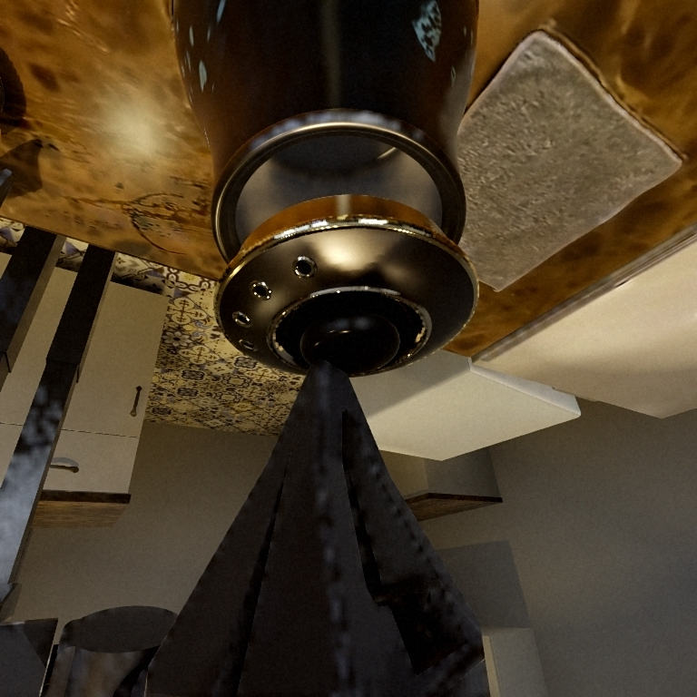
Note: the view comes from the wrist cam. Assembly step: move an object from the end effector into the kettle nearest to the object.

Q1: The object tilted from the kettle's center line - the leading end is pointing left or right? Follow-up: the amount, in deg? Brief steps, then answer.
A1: Leading end at [344, 282]
20 mm back along its center line: [349, 334]
If it were straight, that would be at [348, 333]
The difference has a component of 0.6 px right
At about 3.3 px/mm, that's 0.6 / 3.3 = 0.2 mm
Its back end leans asin(0.2 / 20) = 1° that way, so its leading end points left
Final answer: 1° left

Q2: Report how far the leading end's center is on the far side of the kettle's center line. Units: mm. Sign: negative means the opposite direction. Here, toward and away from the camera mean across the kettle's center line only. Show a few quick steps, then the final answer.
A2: Leading end at [344, 282], kettle at [340, 242]
Gap along the axis ≈ 23.4 mm
Pushed straight in, it lands at [341, 231]
Its miss has a component of 10.7 px closer to the camera
Scale that way ≈ 2.06 px/mm
Offset = 10.7 / 2.06 = 5.2 mm
Final answer: -5.2

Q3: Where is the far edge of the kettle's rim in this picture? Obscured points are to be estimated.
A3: [345, 310]

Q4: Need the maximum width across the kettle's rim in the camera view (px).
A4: 234

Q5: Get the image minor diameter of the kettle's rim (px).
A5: 177

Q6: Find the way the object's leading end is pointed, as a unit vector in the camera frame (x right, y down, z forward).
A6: [-0.07, -0.86, 0.50]

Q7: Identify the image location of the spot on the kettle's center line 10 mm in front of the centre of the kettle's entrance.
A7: [342, 262]

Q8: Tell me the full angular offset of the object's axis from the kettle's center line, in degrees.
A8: 1
